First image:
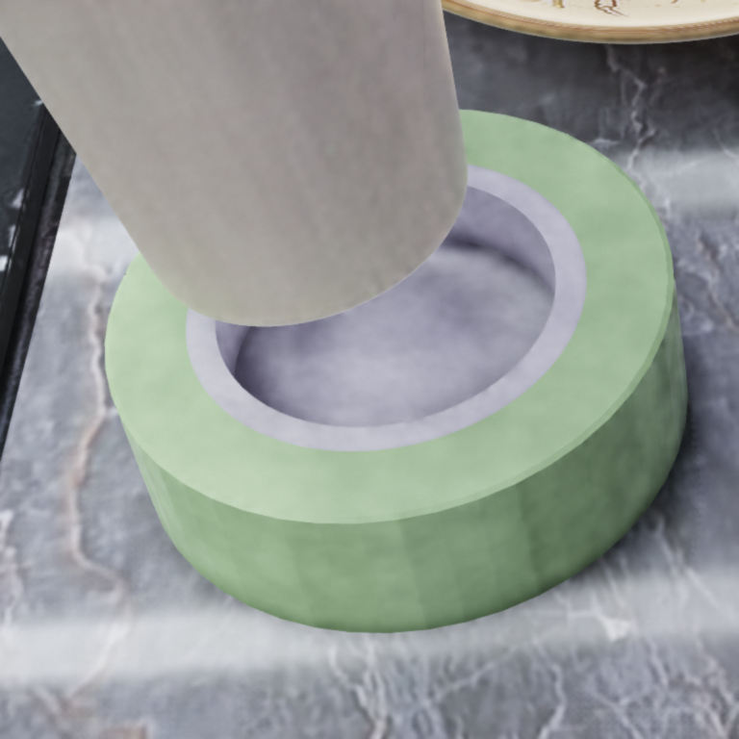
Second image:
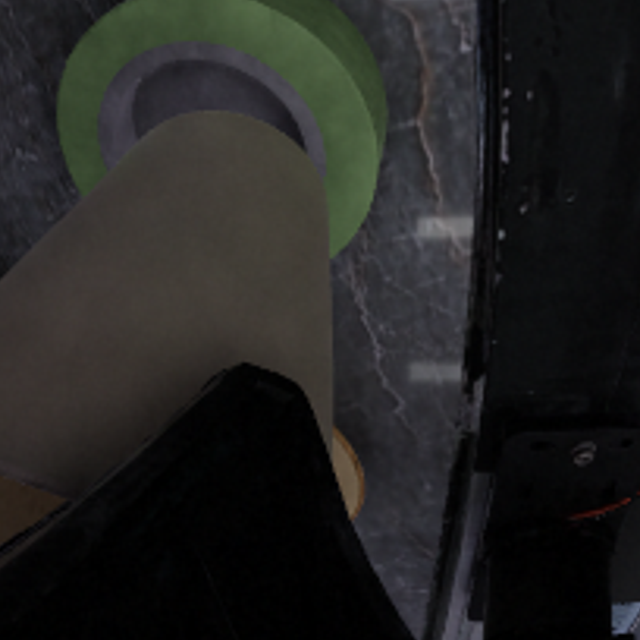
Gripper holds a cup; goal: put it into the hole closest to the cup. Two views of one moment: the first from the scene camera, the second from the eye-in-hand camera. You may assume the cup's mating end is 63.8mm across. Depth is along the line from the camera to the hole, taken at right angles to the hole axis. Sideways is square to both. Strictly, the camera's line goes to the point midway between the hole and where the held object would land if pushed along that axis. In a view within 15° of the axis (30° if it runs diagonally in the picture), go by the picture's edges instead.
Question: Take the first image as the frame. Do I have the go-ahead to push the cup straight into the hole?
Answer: Not yet. Tilt the cup's tail end 5 deg right, pivoting on its leading end. Shift the cup 9.3 mm right and 7.6 mm closer to the camera. Then push it straight in.
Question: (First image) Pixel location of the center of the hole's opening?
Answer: [383, 297]
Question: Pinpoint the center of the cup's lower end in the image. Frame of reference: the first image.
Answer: [310, 213]
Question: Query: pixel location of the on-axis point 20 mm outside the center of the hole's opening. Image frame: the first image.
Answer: [364, 219]
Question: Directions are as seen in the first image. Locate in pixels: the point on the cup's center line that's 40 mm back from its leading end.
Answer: [245, 45]
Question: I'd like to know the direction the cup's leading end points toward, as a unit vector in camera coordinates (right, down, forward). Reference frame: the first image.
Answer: [0.26, 0.67, 0.69]
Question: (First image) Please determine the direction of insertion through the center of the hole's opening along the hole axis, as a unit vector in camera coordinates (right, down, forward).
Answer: [0.18, 0.68, 0.71]
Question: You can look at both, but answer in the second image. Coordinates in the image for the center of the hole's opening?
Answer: [206, 154]
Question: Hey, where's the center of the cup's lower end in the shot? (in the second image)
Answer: [224, 199]
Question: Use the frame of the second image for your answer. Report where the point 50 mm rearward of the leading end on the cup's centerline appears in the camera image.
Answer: [179, 313]
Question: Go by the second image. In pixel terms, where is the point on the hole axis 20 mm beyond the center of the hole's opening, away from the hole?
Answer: [185, 187]
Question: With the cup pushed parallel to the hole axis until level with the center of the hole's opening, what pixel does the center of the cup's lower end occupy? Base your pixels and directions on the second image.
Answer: [241, 168]
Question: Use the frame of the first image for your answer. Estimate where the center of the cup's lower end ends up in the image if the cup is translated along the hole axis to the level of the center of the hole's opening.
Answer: [329, 282]
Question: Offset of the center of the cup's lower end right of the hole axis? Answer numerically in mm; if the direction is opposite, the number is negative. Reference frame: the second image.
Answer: 11.8
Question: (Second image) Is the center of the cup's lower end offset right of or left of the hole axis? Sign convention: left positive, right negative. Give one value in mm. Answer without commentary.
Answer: -11.8
